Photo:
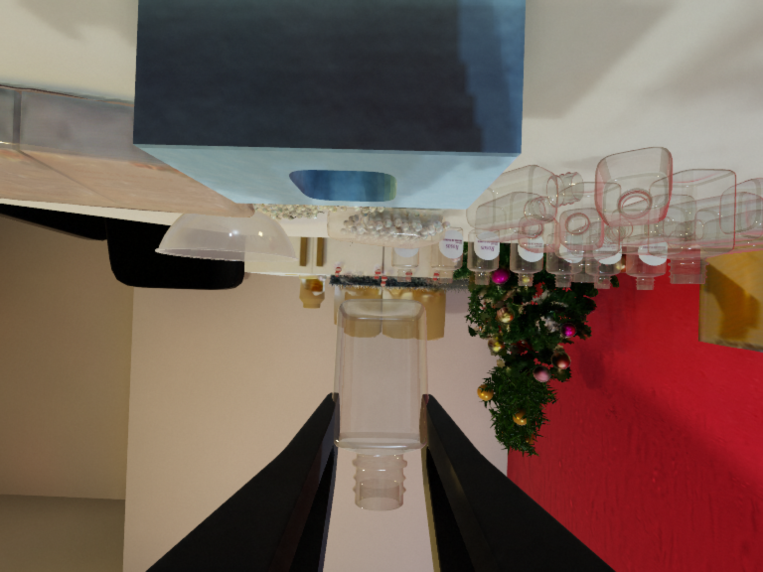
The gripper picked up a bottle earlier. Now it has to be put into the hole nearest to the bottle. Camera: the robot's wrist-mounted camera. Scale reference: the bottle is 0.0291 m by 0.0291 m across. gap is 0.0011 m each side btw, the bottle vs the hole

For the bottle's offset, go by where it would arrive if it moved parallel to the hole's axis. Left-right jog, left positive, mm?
12.9 mm

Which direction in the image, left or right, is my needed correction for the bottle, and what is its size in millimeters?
Left, 12.9 mm

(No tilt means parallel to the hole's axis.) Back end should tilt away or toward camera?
away

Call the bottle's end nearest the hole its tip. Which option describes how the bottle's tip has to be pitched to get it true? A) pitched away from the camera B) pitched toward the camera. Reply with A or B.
B

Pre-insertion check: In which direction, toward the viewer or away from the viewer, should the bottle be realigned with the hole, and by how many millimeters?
Toward the viewer, 11.9 mm

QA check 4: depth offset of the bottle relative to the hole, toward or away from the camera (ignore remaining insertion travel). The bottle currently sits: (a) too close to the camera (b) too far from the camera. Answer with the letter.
b
